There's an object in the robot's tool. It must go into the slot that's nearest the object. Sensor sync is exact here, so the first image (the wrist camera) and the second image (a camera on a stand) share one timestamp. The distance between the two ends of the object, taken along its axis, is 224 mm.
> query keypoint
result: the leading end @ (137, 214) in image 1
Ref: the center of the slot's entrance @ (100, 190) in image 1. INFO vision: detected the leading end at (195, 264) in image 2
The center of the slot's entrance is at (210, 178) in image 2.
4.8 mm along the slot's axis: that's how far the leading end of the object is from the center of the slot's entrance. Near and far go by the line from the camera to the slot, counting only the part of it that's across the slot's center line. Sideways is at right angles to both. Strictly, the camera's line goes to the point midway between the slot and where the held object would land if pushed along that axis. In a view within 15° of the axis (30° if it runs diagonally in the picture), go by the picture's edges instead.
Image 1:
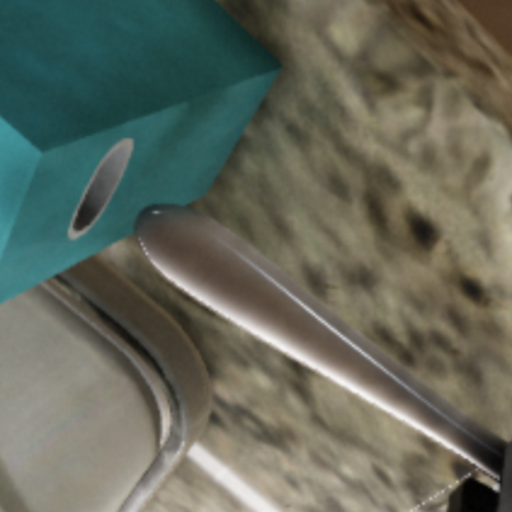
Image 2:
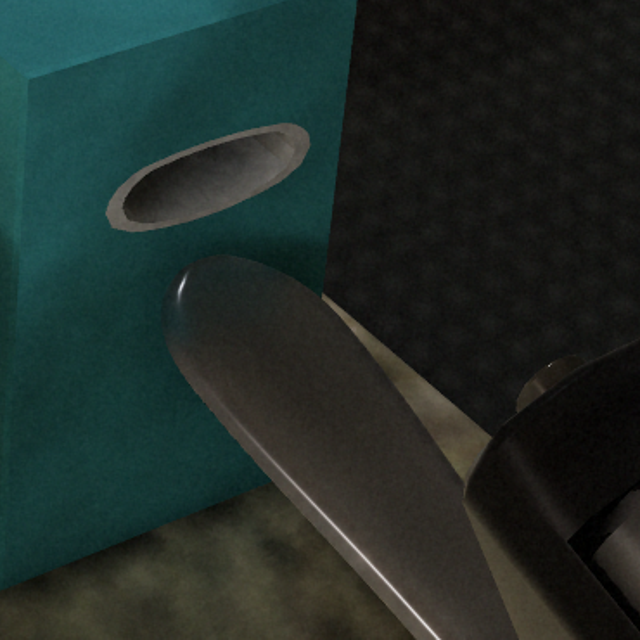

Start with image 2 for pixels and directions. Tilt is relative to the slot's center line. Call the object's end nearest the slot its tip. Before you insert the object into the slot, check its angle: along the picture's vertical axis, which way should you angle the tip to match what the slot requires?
Down
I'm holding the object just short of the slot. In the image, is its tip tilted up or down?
Up
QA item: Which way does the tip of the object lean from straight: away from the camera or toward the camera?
The tip leans 9° toward the camera.
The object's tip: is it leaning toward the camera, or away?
toward
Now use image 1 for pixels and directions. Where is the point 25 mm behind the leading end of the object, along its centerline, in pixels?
(253, 293)
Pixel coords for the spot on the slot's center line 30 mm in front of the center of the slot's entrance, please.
(234, 307)
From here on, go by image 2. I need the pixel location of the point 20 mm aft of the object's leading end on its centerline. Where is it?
(303, 402)
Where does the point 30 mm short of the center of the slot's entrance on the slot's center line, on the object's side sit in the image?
(389, 333)
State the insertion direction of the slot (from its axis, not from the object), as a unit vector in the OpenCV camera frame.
[-0.57, -0.49, 0.66]
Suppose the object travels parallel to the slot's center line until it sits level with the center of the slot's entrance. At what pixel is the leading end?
(169, 240)
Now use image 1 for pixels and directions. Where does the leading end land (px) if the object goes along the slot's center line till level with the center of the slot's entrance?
(116, 196)
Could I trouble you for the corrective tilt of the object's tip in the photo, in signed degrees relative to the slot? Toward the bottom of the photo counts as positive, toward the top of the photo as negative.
-8°
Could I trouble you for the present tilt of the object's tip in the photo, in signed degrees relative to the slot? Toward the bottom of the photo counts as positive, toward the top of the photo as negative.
+8°
